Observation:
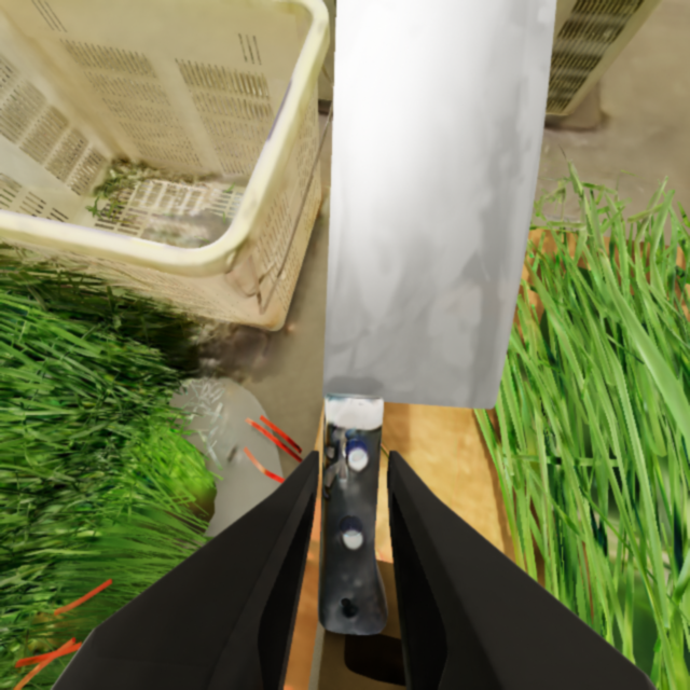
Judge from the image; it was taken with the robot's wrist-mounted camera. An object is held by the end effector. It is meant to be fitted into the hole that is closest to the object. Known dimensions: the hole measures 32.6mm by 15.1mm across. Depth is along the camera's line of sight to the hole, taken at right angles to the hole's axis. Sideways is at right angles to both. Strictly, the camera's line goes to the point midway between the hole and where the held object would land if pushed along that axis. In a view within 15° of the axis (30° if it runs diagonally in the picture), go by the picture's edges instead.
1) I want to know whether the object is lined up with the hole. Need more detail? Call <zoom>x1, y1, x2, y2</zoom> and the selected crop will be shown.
<zoom>130, 310, 510, 690</zoom>
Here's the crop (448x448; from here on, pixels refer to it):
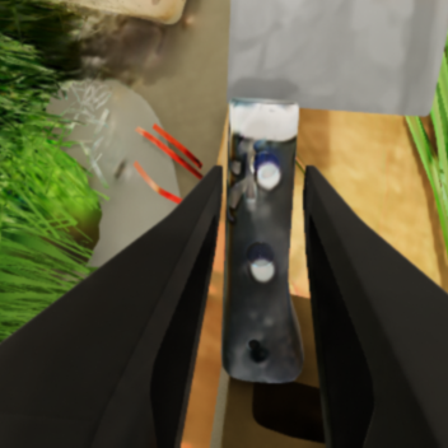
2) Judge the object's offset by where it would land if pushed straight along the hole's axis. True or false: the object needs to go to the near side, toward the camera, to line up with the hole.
True
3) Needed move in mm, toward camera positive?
2.2 mm
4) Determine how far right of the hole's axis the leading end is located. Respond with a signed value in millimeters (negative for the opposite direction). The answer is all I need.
-17.6
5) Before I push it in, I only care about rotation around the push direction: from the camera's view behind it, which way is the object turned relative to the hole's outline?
Counterclockwise
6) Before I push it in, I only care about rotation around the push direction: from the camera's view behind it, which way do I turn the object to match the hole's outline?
Clockwise
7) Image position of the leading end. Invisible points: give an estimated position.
(255, 369)
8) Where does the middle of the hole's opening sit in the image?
(298, 409)
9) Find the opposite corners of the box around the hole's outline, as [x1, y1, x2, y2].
[252, 375, 347, 445]
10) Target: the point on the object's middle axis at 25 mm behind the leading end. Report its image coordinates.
(264, 310)
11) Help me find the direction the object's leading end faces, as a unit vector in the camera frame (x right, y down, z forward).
[-0.14, 0.98, 0.13]
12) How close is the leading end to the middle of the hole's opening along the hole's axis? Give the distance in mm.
1.4 mm
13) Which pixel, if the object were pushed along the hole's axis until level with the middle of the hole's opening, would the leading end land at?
(254, 372)
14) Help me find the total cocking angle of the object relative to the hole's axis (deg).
4
